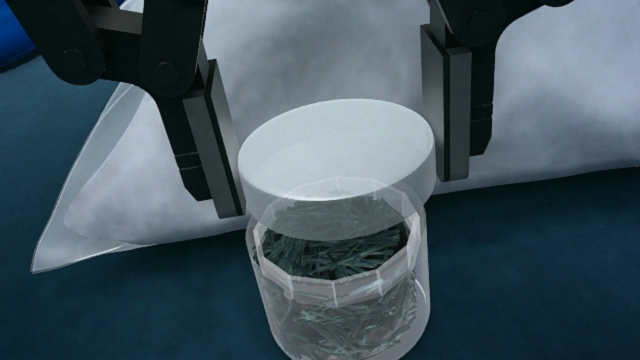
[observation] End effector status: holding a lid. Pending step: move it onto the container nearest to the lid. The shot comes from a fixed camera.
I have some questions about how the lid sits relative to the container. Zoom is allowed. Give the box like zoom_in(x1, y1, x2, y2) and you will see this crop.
zoom_in(180, 20, 520, 360)
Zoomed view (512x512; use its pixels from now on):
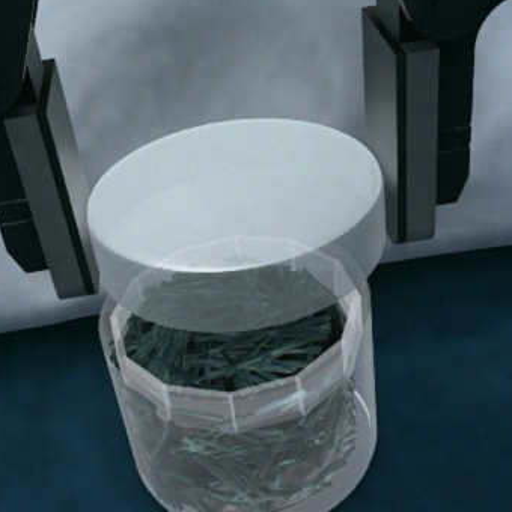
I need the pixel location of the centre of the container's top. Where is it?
[233, 306]
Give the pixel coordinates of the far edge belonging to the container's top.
[223, 237]
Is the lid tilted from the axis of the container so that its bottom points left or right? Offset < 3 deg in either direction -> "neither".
neither
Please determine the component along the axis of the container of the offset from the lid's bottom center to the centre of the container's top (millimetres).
10.7 mm
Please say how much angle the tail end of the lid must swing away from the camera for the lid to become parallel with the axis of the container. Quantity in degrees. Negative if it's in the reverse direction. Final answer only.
-1
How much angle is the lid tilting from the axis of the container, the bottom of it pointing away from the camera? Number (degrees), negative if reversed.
-1
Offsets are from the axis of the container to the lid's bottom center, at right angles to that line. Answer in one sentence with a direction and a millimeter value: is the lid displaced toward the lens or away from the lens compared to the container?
It is displaced 6.5 mm away from the lens.
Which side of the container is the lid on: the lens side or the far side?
the far side
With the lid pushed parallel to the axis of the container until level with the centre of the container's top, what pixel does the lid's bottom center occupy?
[246, 283]
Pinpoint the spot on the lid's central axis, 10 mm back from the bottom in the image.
[233, 194]
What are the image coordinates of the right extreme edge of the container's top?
[357, 287]
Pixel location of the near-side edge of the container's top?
[246, 395]
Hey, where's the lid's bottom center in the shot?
[239, 239]
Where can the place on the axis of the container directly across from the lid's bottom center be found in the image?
[225, 261]
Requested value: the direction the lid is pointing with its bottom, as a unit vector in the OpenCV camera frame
[0.14, 0.82, 0.55]
